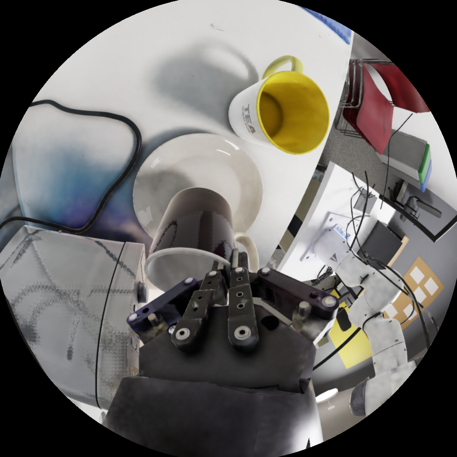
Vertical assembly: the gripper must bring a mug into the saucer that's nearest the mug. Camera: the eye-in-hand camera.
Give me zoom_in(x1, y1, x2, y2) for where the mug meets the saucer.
zoom_in(80, 90, 300, 310)
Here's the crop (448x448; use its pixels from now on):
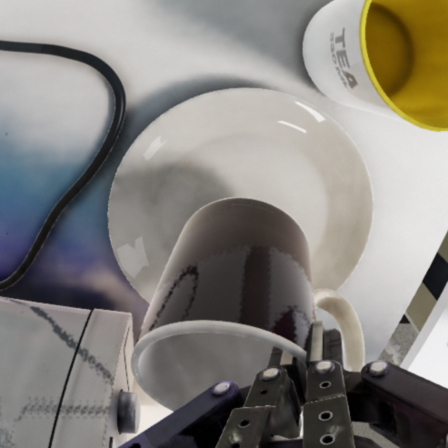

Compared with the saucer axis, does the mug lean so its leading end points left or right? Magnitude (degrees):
right, 12 degrees

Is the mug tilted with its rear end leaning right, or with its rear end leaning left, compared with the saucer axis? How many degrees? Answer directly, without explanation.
left, 12 degrees

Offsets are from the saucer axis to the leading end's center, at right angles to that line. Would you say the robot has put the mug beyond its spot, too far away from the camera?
Yes

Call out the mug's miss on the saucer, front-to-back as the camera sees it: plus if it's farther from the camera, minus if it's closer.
+10.2 mm

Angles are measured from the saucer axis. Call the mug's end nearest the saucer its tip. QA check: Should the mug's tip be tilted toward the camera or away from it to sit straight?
The tip should be tilted 6° away from the camera.

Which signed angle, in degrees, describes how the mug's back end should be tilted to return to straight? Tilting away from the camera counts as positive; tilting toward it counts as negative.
-6°

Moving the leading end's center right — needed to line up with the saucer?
yes

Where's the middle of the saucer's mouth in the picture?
(244, 231)

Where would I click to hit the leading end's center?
(244, 253)

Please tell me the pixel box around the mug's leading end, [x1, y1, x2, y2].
[181, 196, 308, 298]

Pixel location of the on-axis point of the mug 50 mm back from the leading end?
(234, 307)

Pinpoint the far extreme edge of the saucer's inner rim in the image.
(262, 329)

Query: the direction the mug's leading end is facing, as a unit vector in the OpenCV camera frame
[-0.03, -0.66, 0.75]

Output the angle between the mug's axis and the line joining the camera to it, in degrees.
37 degrees

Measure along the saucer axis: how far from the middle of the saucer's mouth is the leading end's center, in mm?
11.9 mm

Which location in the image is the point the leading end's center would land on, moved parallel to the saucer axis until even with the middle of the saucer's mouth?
(242, 244)
